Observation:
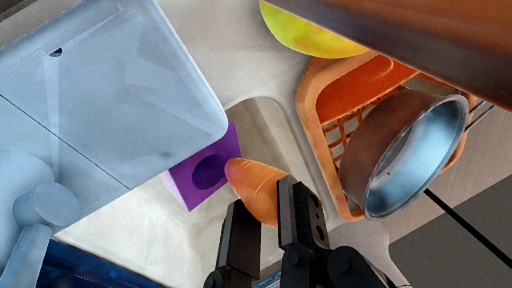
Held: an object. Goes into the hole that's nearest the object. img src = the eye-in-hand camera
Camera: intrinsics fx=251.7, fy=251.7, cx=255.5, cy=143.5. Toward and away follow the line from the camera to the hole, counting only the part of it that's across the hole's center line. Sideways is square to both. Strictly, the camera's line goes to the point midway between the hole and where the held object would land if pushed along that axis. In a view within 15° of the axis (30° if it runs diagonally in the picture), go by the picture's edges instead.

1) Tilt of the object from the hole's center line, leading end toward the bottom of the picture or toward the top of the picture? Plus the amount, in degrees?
0 degrees

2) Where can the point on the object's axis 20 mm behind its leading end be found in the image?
(248, 178)

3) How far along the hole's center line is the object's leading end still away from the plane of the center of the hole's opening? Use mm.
0.3 mm

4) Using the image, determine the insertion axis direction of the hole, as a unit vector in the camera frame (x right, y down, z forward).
[-0.70, -0.43, 0.57]

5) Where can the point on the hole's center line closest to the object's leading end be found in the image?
(210, 172)

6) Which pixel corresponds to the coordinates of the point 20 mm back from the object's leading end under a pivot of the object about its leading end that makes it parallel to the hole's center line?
(248, 178)

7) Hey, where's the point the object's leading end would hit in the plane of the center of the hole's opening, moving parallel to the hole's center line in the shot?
(227, 163)

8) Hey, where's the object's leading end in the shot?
(227, 163)

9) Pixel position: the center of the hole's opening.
(210, 171)

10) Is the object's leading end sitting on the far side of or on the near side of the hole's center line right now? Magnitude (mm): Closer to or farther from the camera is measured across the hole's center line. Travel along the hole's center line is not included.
8.5 mm to the far side

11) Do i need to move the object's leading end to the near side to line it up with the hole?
Yes

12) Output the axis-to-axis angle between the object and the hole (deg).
1
